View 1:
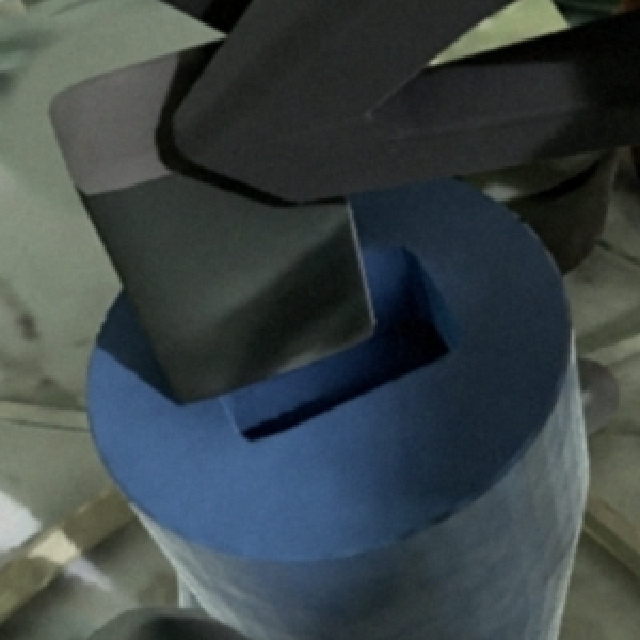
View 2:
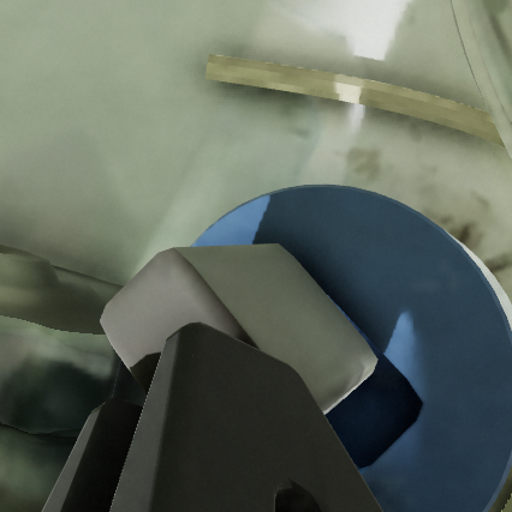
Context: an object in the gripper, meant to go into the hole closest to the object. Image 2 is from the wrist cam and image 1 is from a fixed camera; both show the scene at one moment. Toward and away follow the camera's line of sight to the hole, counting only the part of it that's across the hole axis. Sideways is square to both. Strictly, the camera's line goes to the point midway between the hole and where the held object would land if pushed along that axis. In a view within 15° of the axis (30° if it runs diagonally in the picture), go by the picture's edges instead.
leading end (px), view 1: [266, 333]
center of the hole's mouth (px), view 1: [329, 339]
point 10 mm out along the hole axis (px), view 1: [308, 282]
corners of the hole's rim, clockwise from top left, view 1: [189, 334], [406, 239], [472, 343], [243, 450]
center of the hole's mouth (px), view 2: [316, 372]
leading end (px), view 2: [298, 326]
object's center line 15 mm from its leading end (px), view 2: [261, 339]
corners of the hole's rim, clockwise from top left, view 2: [294, 260], [432, 405], [340, 495], [214, 343]
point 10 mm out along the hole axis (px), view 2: [296, 377]
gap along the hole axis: 1.9 mm
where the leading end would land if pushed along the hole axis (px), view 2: [302, 326]
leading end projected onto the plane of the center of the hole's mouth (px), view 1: [270, 343]

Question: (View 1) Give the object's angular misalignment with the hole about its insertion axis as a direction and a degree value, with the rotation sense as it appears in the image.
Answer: clockwise 3 deg

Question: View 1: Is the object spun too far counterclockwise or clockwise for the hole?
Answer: Clockwise

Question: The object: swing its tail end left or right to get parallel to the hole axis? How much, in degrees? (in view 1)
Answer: left, 3 deg

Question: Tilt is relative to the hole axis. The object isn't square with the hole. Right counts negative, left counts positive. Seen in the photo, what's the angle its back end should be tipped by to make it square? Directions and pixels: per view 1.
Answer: 3°

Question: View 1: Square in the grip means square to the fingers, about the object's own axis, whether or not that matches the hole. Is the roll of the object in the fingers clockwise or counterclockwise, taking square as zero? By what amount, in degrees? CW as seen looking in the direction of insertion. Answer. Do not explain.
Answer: counterclockwise, 10 deg

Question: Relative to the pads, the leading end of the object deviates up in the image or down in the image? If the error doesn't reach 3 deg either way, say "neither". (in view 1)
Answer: down

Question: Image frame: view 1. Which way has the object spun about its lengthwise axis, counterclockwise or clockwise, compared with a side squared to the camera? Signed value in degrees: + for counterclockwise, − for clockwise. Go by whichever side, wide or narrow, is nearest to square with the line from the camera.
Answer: 3

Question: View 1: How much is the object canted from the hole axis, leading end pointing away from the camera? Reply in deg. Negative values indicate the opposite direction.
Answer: 4

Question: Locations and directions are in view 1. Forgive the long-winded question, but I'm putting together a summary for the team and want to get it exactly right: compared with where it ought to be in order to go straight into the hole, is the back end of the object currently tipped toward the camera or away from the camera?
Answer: Toward
